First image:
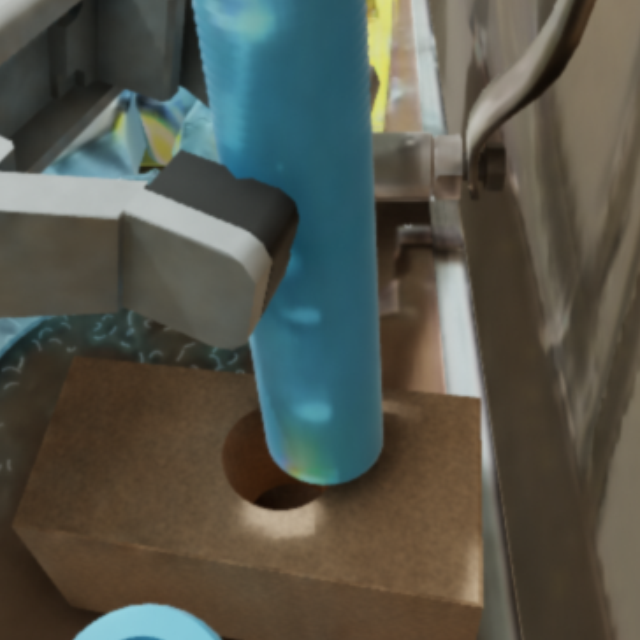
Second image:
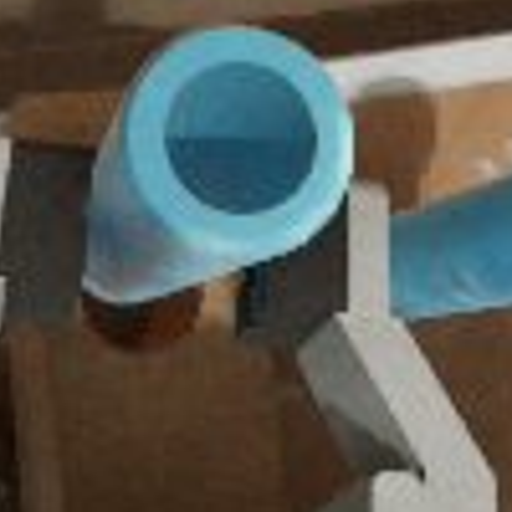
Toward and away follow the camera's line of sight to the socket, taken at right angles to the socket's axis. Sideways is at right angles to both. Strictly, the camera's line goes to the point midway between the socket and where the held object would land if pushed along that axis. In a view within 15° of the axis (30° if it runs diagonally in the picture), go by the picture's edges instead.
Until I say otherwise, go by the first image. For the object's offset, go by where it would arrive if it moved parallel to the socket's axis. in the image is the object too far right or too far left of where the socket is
too far right
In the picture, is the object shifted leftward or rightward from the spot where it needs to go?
It's shifted rightward.
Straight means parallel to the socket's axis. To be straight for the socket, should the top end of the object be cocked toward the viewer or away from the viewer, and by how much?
Toward the viewer, 8°
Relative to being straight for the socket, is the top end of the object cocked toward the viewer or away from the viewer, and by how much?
Away from the viewer, 8°
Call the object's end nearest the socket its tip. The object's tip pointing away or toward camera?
toward
